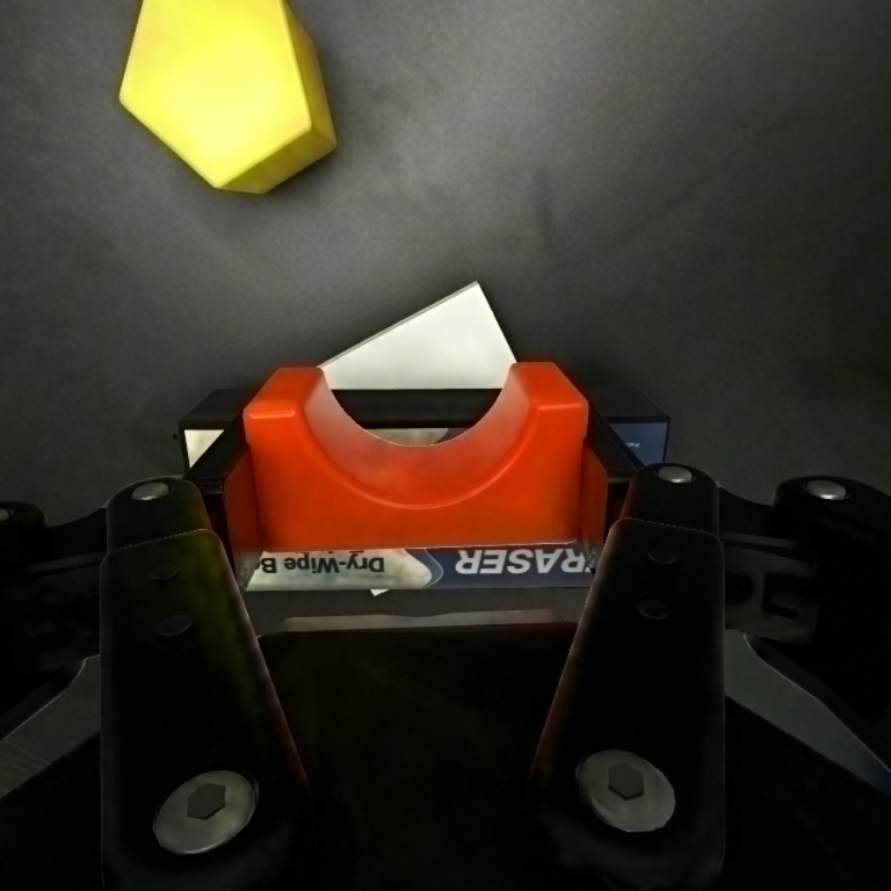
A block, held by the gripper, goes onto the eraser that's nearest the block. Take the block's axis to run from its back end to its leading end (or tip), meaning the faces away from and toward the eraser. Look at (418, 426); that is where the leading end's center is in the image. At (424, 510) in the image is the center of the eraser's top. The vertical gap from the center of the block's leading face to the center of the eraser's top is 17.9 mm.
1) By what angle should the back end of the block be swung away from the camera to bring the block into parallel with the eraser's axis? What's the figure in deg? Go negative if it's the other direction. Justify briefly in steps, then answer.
If it were straight, the block would be seen about 19° from end-on
It's seen about 20° from end-on
Its back end leans 20 - 19 = 1° away from the camera, so its leading end points towards the camera
Answer: -1
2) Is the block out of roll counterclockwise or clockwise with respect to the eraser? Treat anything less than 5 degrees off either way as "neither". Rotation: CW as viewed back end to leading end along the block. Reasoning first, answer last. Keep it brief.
Across its leading end, its midline runs from (283, 430) to (552, 423)
Matched to the eraser, that would run from (282, 428) to (552, 425)
So it's rolled about 1° counterclockwise
Answer: neither
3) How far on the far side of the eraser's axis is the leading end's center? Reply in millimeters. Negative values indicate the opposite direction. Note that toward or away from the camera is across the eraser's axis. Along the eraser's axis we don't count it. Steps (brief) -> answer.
Leading end at (418, 426), eraser at (424, 510)
Gap along the axis ≈ 17.9 mm
Pushed straight on, it lands at (419, 403)
Its miss has a component of 106.4 px towards the camera
Scale that way ≈ 3.55 px/mm
Offset = 106.4 / 3.55 = 30.0 mm
Answer: -30.0
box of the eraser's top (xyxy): [170, 418, 670, 594]
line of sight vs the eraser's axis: 27 degrees
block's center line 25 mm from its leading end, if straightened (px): (416, 469)
